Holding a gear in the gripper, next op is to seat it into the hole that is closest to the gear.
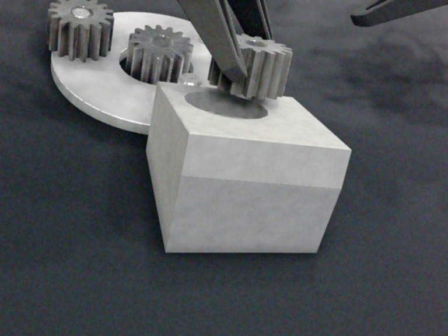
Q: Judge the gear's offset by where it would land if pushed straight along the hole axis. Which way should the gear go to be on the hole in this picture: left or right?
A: left
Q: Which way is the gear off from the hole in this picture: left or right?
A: right
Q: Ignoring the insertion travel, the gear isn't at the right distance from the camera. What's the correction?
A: Bring it closer to the camera.
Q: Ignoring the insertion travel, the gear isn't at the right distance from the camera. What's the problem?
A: It's too far from the camera.
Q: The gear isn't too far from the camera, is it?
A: Yes, it is.
